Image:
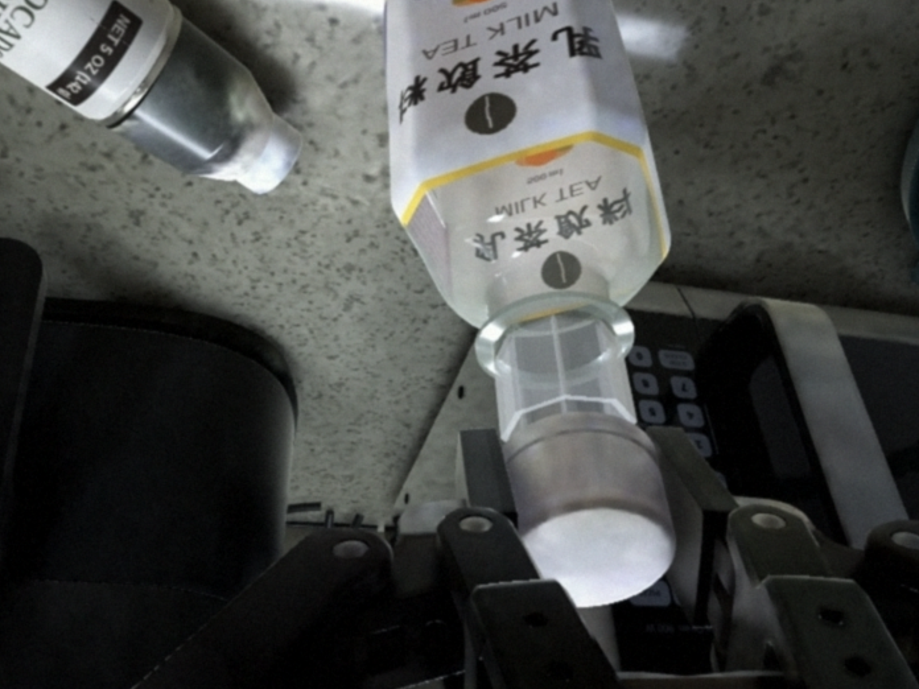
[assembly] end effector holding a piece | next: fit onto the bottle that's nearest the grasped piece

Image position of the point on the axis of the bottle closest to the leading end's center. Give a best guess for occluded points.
[572, 458]
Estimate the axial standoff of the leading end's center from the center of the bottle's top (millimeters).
6.2 mm
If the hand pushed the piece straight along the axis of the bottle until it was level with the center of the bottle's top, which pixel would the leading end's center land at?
[569, 438]
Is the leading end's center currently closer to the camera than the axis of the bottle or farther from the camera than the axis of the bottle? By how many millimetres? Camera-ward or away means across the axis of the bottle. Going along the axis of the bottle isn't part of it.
Farther, 3.4 mm
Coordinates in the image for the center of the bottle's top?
[568, 430]
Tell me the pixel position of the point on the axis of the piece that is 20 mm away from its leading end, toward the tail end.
[588, 552]
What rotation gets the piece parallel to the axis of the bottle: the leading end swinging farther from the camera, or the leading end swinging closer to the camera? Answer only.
Closer
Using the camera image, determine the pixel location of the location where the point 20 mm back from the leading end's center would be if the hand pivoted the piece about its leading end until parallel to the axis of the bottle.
[589, 564]
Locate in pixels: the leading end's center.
[574, 466]
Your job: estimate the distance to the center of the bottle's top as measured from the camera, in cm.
17.0 cm
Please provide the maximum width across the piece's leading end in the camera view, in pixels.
164 px
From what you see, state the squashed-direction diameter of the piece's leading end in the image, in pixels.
104 px
